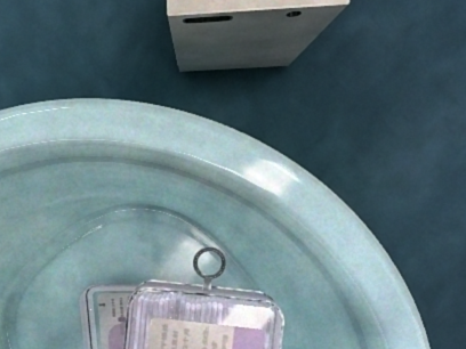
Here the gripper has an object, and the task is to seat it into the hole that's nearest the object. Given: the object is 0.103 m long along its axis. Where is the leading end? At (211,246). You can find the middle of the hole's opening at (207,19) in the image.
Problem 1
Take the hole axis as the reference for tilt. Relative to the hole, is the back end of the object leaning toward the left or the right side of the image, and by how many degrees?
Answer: Toward the left side, 7 degrees
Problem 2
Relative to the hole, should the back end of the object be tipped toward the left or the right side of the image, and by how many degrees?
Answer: Toward the right side, 7 degrees
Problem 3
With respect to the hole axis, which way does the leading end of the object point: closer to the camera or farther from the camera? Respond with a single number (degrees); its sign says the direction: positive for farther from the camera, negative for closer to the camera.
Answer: 13
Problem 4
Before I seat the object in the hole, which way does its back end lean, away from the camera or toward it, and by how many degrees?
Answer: Toward the camera, by 13 degrees.
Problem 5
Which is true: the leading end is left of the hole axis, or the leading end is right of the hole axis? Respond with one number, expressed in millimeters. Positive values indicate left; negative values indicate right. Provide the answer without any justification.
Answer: -0.1
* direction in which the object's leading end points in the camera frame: [0.10, -0.99, -0.02]
